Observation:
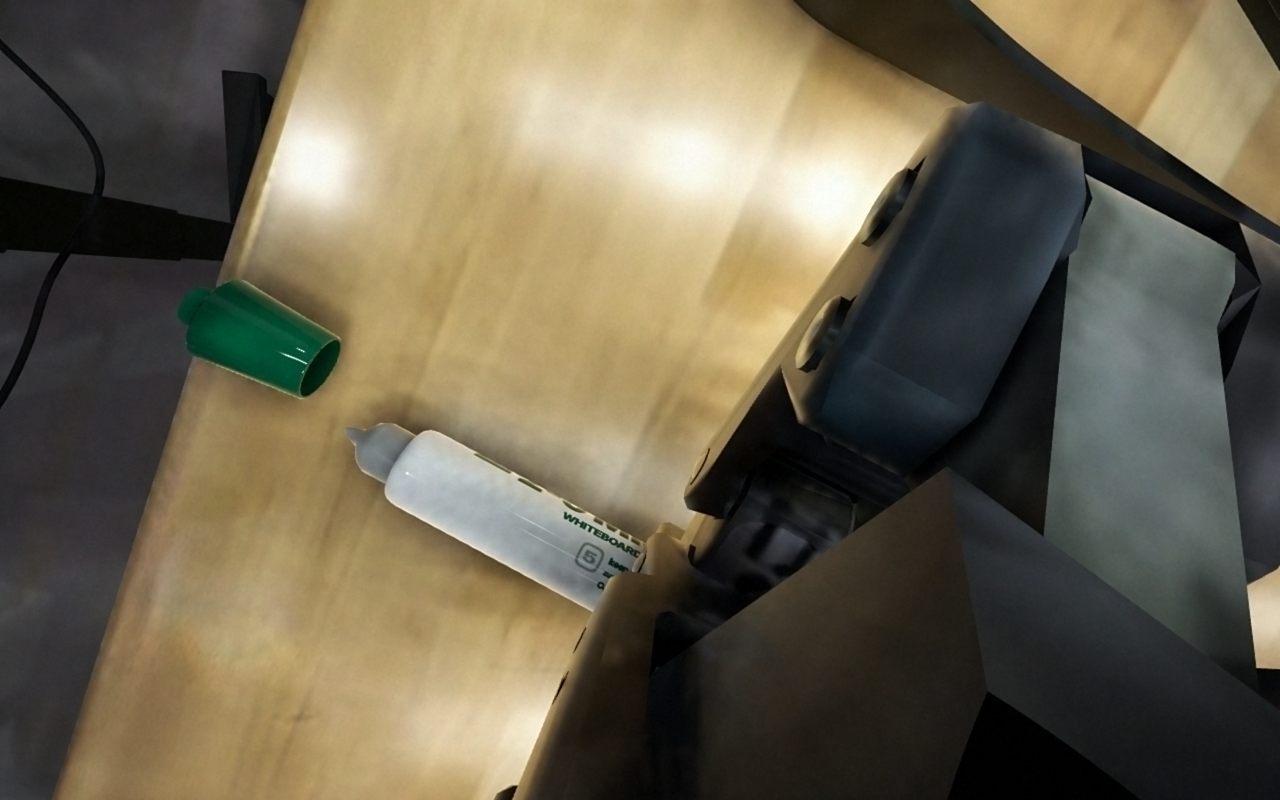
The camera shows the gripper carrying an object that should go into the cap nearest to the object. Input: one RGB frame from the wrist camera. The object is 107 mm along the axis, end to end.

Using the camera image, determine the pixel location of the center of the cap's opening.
(320, 368)
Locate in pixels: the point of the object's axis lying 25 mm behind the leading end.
(448, 484)
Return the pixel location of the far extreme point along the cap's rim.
(329, 373)
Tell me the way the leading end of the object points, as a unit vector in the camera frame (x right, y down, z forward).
[-0.88, -0.48, -0.01]
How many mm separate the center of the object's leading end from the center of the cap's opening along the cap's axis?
10.3 mm
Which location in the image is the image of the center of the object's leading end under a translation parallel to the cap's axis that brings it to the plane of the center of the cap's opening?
(299, 407)
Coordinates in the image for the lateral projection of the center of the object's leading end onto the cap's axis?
(366, 391)
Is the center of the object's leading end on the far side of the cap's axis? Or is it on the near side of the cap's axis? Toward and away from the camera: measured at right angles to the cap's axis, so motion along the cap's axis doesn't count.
Far side
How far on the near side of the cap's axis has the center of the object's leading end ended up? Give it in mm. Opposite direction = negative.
-2.1
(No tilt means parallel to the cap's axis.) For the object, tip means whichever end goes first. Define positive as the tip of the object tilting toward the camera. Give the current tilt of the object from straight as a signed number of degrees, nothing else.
-9
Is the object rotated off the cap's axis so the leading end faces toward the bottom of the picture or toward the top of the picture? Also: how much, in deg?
2° up
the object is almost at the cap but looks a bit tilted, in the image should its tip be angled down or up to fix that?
its tip should be angled down.
